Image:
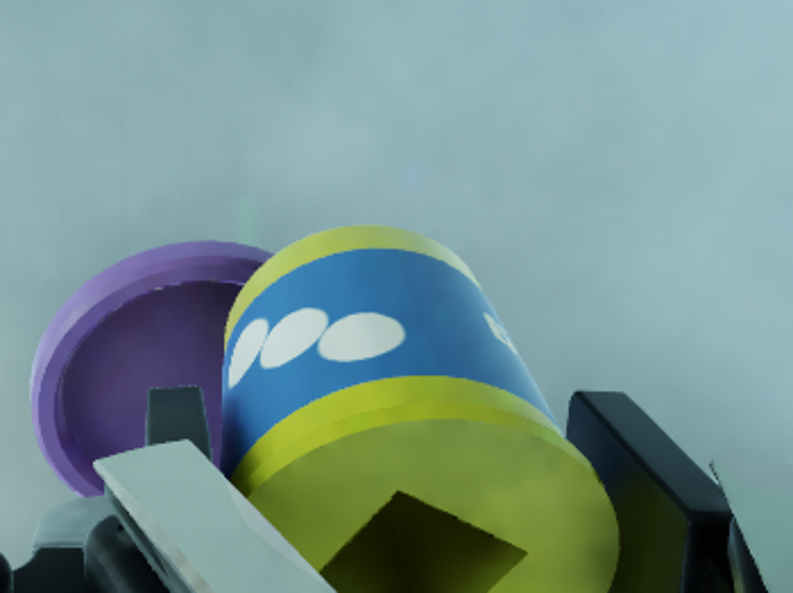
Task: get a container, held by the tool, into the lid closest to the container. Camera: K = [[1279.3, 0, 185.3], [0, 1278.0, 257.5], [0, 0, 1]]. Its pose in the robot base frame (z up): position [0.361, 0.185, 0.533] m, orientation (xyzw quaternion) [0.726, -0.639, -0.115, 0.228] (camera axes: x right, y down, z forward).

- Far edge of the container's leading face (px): (381,425)
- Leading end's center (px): (353,330)
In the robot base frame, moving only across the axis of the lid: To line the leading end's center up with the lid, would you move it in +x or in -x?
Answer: -x
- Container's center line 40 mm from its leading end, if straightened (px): (433,506)
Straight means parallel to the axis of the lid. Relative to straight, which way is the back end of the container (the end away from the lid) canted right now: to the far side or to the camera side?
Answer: Far side
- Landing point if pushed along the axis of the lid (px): (341,303)
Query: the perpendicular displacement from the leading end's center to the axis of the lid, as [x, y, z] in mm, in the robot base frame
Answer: [-19.7, 19.2, 0.0]
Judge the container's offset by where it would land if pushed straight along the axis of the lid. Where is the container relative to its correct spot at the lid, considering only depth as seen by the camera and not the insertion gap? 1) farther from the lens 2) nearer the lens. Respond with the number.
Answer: 2
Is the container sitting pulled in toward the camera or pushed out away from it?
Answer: Pulled in toward the camera, 9.1 mm.
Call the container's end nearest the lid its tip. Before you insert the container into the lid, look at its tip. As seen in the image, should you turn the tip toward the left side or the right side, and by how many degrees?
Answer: The left side, 6 degrees
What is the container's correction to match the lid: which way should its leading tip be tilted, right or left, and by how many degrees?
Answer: Left, 6 degrees
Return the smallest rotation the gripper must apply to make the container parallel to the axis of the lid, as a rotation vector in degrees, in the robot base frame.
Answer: [5, 4, 0]
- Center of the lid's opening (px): (196,402)
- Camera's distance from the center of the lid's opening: 20.1 cm
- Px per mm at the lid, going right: 6.4
